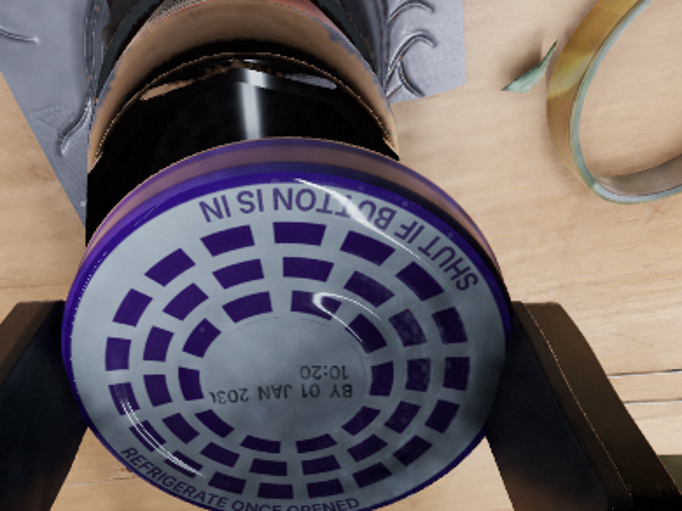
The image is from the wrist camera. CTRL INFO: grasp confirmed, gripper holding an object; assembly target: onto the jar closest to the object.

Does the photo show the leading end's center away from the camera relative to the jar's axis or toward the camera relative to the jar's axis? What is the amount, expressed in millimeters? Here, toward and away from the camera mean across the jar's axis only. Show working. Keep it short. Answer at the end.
Leading end at x=285, y=353, jar at x=249, y=247
Gap along the axis ≈ 23.8 mm
Pushed straight on, it lands at x=276, y=277
Its miss has a component of 32.3 px away from the camera
Scale that way ≈ 4.69 px/mm
Offset = 32.3 / 4.69 = 6.9 mm
Answer: Away, 6.9 mm
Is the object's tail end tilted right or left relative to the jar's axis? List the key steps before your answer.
Leading end at x=285, y=353
10 mm back along its center line: x=284, y=395
If it were straight, that would be at x=290, y=396
The difference has a component of 6.2 px left
At about 6.91 px/mm, that's 6.2 / 6.91 = 0.9 mm
Its tail end leans asin(0.9 / 10) = 5° that way, so its leading end points right
Answer: Left
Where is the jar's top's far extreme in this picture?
x=262, y=372
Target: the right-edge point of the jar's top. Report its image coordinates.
x=412, y=232
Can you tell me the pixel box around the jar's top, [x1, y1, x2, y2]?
[84, 67, 412, 372]
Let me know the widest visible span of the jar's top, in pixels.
330 px
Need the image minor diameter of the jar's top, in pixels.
300 px
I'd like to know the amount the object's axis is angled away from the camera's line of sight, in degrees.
37°
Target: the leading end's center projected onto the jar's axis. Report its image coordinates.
x=253, y=321
